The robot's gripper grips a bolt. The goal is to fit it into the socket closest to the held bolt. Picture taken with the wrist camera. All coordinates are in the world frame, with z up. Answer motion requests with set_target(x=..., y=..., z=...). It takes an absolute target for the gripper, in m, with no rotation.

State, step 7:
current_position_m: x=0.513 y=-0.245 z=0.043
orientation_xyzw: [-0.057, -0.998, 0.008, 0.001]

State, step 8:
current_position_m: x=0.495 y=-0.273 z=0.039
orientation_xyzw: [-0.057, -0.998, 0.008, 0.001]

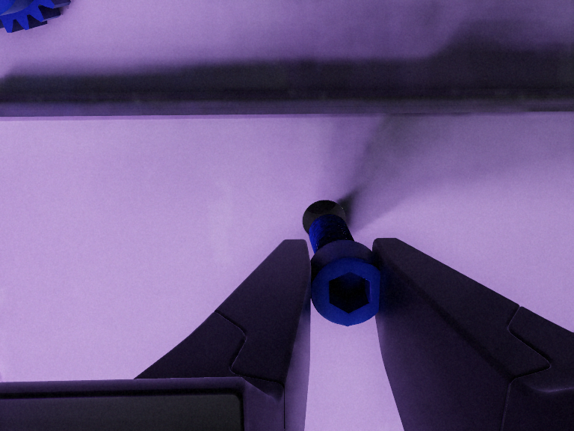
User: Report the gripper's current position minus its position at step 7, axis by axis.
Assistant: x=-0.018 y=-0.028 z=-0.004
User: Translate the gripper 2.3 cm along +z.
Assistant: set_target(x=0.495, y=-0.273, z=0.062)
